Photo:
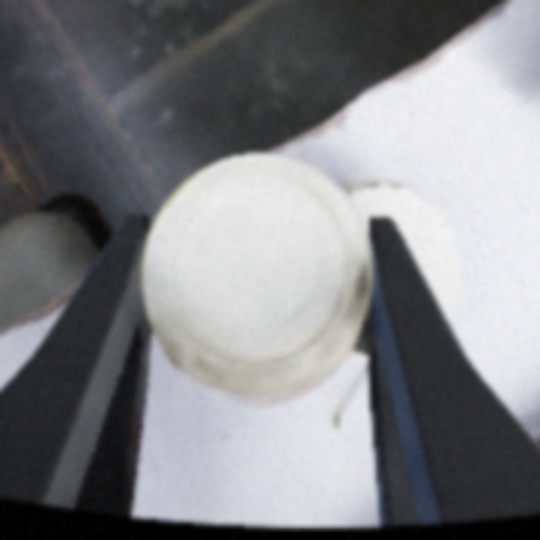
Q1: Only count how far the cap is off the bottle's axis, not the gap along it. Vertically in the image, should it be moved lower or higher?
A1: Higher
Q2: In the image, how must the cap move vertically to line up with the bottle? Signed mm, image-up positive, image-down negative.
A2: +2.1 mm
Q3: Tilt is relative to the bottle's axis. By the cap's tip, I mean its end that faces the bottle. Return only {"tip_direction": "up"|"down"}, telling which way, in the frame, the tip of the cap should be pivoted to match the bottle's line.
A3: {"tip_direction": "up"}
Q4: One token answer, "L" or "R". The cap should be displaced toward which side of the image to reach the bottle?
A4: R
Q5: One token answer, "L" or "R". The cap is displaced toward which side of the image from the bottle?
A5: L
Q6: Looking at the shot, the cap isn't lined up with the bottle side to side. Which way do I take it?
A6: Right
